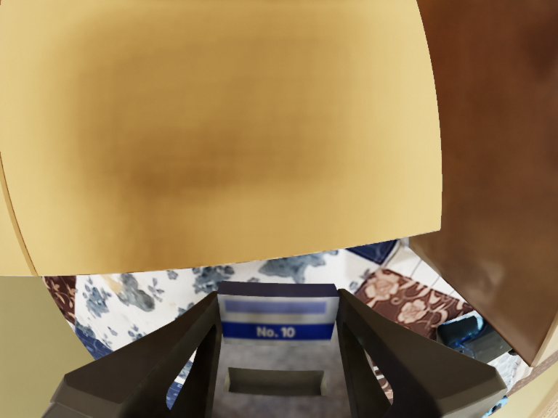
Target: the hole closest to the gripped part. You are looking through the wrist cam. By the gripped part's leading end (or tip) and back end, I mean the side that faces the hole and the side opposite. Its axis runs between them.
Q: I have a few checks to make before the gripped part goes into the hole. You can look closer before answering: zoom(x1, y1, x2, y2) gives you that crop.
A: zoom(190, 218, 390, 418)
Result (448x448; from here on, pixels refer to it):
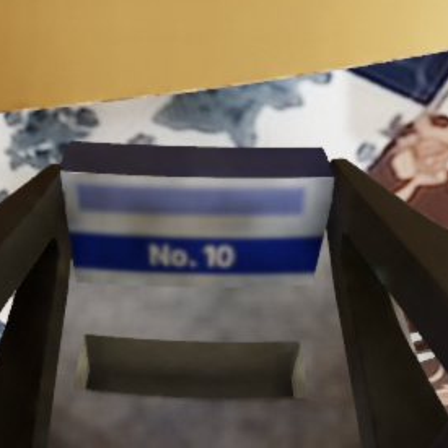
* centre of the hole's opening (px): [191, 369]
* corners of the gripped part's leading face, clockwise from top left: [84, 246], [302, 249], [313, 286], [75, 283]
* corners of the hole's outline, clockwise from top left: [83, 333], [299, 340], [308, 397], [72, 390]
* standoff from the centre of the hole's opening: 33 mm
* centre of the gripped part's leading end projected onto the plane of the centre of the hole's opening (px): [189, 357]
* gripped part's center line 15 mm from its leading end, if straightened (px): [197, 217]

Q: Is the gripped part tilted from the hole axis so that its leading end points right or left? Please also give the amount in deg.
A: 1° right

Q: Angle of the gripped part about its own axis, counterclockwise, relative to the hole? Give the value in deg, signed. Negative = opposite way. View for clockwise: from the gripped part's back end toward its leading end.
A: 2

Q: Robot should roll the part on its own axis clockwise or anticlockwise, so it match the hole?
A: clockwise

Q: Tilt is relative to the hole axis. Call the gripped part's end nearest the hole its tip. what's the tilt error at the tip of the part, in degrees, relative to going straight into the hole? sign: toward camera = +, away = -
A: +5°

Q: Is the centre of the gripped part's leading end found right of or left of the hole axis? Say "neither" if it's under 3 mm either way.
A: neither

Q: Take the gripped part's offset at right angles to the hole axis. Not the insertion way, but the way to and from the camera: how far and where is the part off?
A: 4 mm too far from the camera

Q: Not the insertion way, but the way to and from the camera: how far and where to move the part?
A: 4 mm closer to the camera
